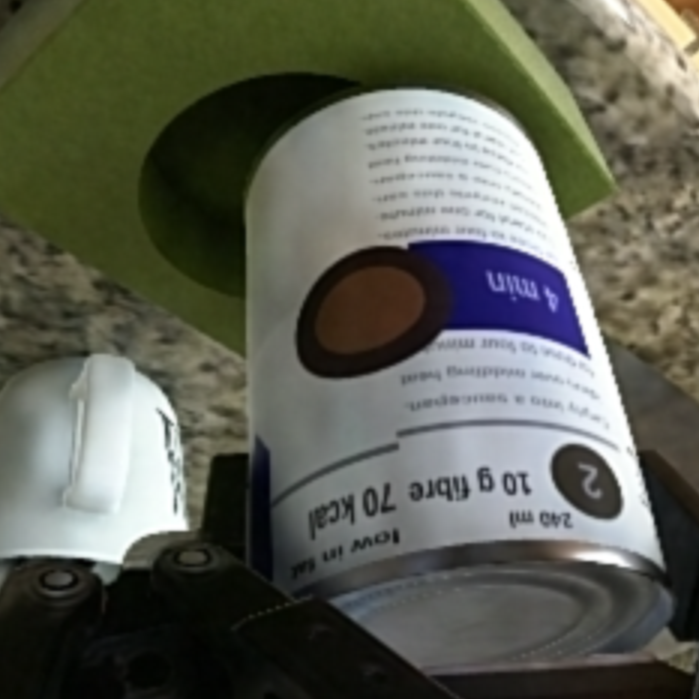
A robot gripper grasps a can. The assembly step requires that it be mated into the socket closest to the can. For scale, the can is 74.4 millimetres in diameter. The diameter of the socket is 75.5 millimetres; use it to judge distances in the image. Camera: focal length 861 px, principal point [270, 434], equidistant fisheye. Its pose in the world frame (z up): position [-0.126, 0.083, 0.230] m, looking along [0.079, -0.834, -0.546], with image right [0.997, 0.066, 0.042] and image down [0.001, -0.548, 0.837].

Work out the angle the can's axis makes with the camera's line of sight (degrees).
42.3°

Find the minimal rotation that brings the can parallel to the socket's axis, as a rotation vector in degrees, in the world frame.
[0, 1, 0]

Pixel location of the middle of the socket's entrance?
[292, 201]

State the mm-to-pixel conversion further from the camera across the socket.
3.0

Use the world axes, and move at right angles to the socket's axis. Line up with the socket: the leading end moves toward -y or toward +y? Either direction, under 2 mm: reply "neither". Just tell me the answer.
-y

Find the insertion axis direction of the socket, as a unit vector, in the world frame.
[0.00, 0.00, -1.00]

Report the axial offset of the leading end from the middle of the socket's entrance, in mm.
3.5 mm

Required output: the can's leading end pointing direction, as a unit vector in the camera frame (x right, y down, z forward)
[-0.02, -0.84, 0.55]

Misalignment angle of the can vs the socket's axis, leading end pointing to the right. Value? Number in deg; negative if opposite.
+1.0

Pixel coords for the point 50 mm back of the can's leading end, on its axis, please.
[424, 366]

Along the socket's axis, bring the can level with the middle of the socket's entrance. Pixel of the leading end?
[394, 195]

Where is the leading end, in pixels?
[396, 205]

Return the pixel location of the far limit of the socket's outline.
[313, 300]
